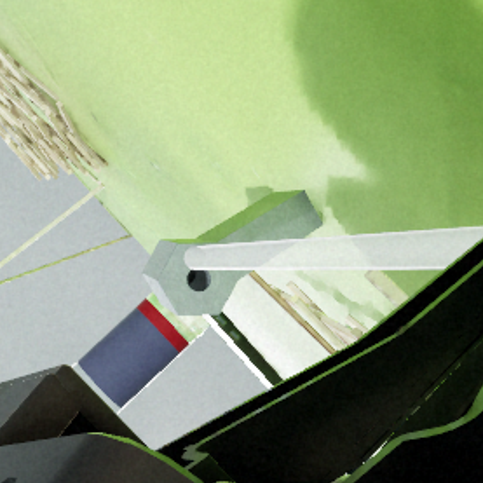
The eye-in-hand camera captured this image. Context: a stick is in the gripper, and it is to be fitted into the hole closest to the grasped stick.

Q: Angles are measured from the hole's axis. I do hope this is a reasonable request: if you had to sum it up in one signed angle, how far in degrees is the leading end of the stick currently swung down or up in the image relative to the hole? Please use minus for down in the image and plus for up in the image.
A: -3°

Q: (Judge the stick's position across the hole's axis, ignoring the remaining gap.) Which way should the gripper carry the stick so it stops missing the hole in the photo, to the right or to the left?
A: It should carry it to the right.

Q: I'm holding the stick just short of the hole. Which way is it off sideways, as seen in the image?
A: Left.

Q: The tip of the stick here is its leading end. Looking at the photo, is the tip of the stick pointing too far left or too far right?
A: It's pointing too far left.

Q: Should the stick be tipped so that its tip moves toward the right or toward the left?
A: Its tip should move toward the right.

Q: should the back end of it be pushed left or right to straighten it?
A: left

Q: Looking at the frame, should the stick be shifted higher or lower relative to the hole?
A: Lower

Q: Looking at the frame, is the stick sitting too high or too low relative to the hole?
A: Too high

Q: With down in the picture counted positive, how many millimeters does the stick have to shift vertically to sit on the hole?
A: 7.1 mm
